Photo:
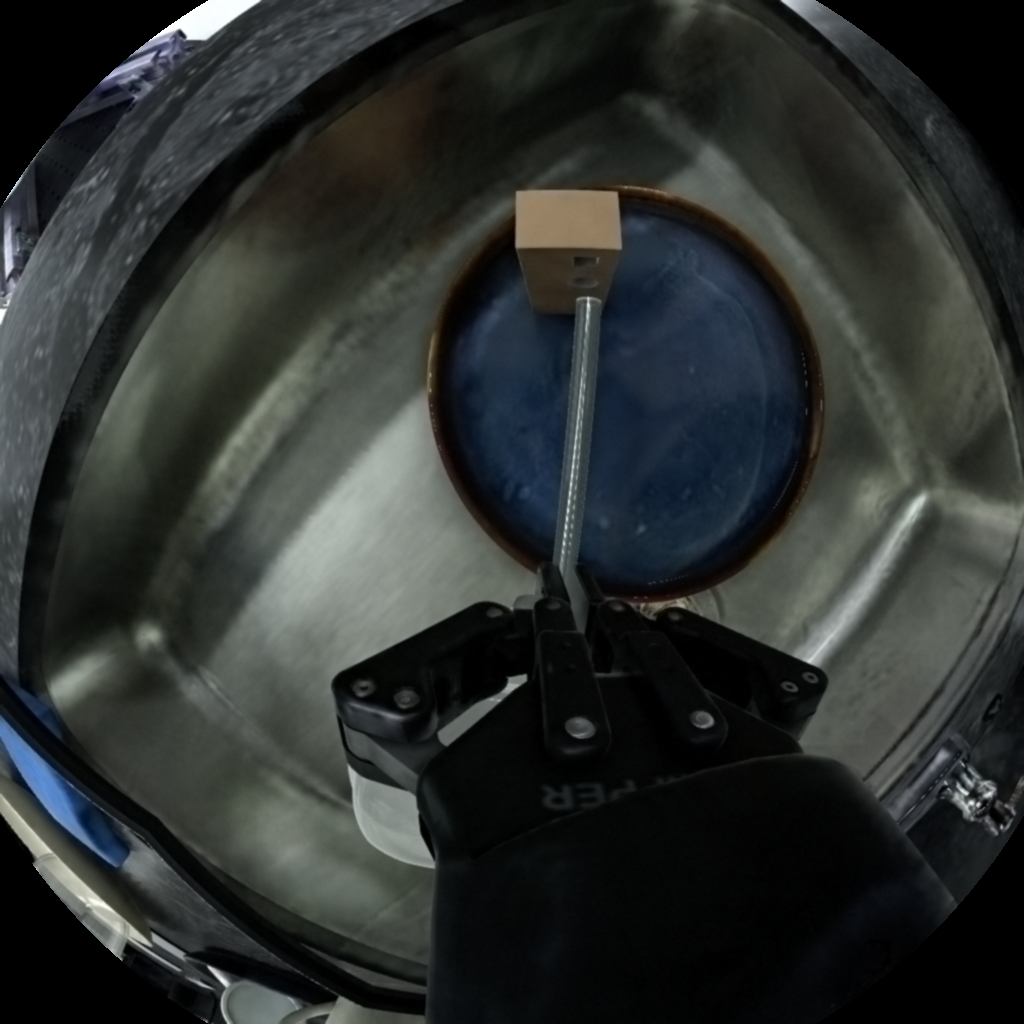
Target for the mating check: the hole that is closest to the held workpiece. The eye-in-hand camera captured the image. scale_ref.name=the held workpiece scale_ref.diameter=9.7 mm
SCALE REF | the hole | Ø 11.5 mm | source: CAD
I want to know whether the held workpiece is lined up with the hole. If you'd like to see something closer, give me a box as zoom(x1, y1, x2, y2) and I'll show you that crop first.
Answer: zoom(540, 240, 680, 380)
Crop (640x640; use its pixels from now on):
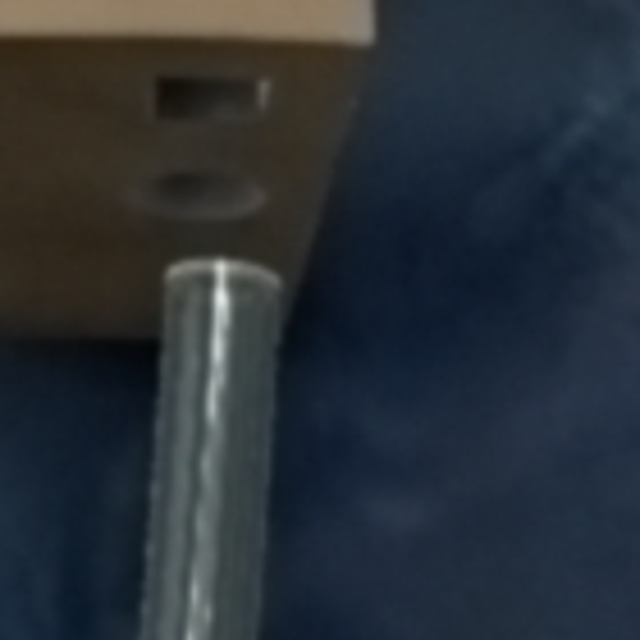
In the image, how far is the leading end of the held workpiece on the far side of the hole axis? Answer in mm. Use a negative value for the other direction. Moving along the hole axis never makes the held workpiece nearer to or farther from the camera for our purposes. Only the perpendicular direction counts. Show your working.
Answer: Leading end at [223, 278], hole at [198, 197]
Gap along the axis ≈ 6.9 mm
Pushed straight in, it lands at [222, 207]
Its miss has a component of 9.0 px away from the camera
Scale that way ≈ 4.0 px/mm
Offset = 9.0 / 4.0 = 2.2 mm
So: 2.2
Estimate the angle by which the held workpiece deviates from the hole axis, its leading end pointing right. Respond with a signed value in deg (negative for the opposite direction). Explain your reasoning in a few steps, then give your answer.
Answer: Leading end at [223, 278]
20 mm back along its center line: [209, 495]
If it were straight, that would be at [226, 496]
The difference has a component of 17.1 px left
At about 11.76 px/mm, that's 17.1 / 11.76 = 1.5 mm
Its back end leans asin(1.5 / 20) = 4° that way, so its leading end points right
So: 4
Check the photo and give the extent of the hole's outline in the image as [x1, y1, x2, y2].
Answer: [131, 173, 265, 220]
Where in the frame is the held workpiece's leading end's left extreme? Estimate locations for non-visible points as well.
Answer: [167, 274]
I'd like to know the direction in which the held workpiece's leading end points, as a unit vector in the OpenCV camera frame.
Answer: [0.08, -0.98, -0.18]
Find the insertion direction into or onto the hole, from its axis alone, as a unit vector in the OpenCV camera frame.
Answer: [0.01, -0.98, -0.19]
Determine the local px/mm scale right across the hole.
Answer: 11.7
